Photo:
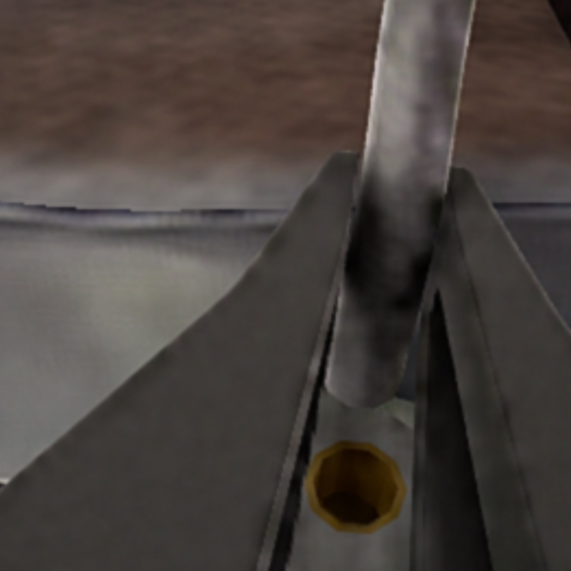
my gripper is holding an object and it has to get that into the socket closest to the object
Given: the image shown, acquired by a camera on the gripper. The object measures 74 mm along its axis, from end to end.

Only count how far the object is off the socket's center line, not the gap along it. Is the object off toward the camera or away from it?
away

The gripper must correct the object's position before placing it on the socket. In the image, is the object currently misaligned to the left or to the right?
To the left

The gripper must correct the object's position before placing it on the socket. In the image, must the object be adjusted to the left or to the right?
To the right
